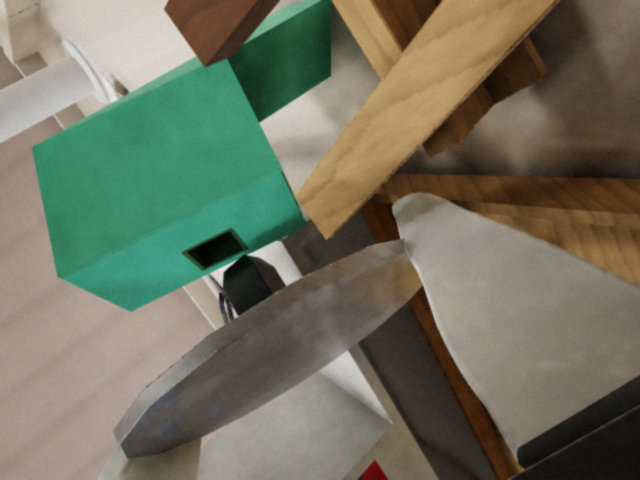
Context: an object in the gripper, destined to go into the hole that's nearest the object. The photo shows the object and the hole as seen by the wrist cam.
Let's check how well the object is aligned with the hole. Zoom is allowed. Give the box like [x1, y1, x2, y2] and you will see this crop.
[80, 170, 310, 400]
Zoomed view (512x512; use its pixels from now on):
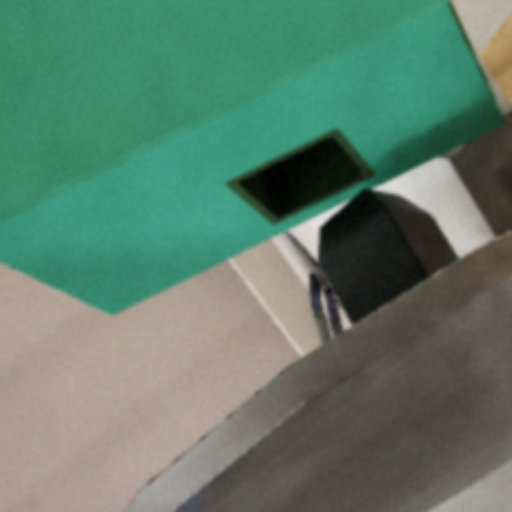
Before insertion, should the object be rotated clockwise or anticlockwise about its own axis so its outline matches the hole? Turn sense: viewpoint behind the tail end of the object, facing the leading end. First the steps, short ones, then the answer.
Across its leading end, its midline runs from (332, 232) to (385, 187)
Matched to the hole, that would run from (326, 230) to (390, 189)
So it's rolled about 19° anticlockwise
=> clockwise
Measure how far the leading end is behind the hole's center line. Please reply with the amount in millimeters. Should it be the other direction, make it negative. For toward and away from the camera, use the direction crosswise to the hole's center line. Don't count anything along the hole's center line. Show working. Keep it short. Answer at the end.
Leading end at (358, 210), hole at (304, 179)
Gap along the axis ≈ 3.2 mm
Pushed straight in, it lands at (349, 185)
Its miss has a component of 22.4 px away from the viewer
Scale that way ≈ 4.48 px/mm
Offset = 22.4 / 4.48 = 5.0 mm
=> +5.0
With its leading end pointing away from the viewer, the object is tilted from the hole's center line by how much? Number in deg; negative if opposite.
-3
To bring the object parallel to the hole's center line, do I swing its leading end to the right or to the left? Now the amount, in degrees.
right, 8 degrees
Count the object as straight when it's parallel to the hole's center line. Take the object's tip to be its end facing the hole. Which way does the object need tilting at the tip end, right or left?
Right
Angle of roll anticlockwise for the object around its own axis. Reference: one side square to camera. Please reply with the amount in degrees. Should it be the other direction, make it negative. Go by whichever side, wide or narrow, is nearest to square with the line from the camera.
+25
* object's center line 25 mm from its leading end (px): (477, 408)
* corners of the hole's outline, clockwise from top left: (236, 182), (332, 135), (366, 175), (278, 218)
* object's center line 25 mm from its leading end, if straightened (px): (444, 422)
